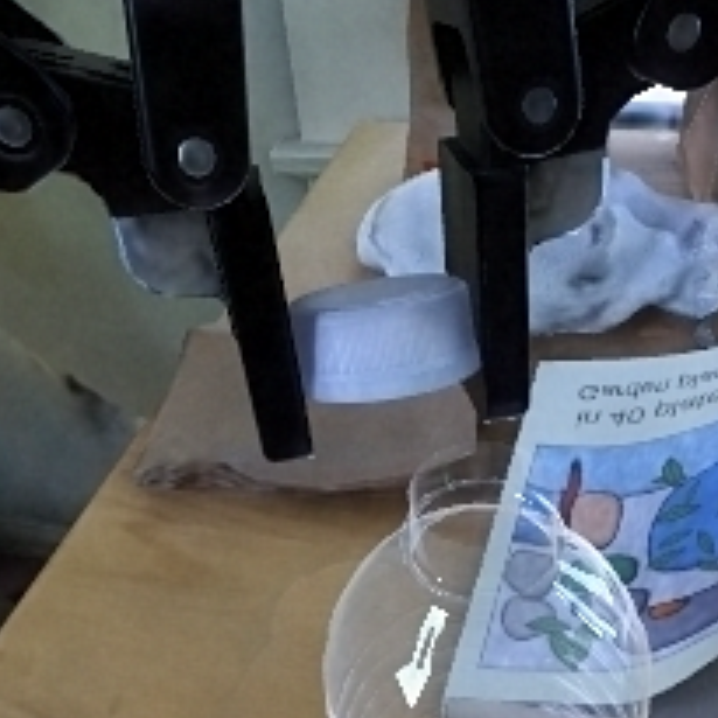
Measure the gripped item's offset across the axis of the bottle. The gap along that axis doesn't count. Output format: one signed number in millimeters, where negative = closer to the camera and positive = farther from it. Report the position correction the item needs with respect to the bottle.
-5

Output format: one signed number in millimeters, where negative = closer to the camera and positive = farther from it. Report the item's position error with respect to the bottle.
5

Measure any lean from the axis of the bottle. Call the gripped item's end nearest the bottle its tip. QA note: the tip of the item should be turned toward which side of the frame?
Left

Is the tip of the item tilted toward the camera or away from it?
toward

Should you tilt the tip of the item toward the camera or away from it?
away

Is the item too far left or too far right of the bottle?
left

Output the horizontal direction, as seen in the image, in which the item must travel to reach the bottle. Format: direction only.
right
